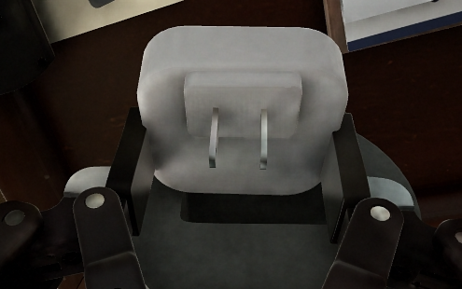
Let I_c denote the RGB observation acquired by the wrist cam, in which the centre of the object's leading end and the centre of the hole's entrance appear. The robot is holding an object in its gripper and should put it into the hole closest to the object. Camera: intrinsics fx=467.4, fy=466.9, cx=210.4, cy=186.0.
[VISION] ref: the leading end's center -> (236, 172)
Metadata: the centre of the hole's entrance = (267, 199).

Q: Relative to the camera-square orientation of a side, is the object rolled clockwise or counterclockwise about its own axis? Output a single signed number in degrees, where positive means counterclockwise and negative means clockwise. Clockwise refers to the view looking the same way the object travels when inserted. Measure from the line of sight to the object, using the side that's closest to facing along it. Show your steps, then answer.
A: Across its leading end, its midline runs from (178, 170) to (296, 174)
Square to the camera, that would run from (178, 169) to (296, 174)
So it's rolled about 0°
Answer: 0
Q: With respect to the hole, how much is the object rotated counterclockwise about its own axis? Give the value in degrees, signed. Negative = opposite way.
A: -1
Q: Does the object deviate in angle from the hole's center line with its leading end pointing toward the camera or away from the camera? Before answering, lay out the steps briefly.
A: If it were straight, the object would be seen about 45° from end-on
It's seen about 33° from end-on
Its rear end leans 45 - 33 = 12° toward the camera, so its leading end points away from the camera
Answer: away
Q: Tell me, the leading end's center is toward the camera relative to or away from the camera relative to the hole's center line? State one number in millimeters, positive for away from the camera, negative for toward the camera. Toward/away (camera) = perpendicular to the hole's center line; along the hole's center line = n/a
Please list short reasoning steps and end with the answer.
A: Leading end at (236, 172), hole at (267, 199)
Gap along the axis ≈ 3.5 mm
Pushed straight in, it lands at (236, 178)
Its miss has a component of 19.0 px away from the camera
Scale that way ≈ 1.98 px/mm
Offset = 19.0 / 1.98 = 9.6 mm
Answer: 9.6
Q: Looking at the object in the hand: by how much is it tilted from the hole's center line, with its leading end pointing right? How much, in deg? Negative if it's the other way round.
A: -2
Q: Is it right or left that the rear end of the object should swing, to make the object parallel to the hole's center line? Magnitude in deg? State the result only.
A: 2° left
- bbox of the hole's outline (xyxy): [178, 174, 359, 226]
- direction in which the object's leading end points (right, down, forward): [0.02, 0.52, 0.85]
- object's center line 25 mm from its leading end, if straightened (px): (237, 120)
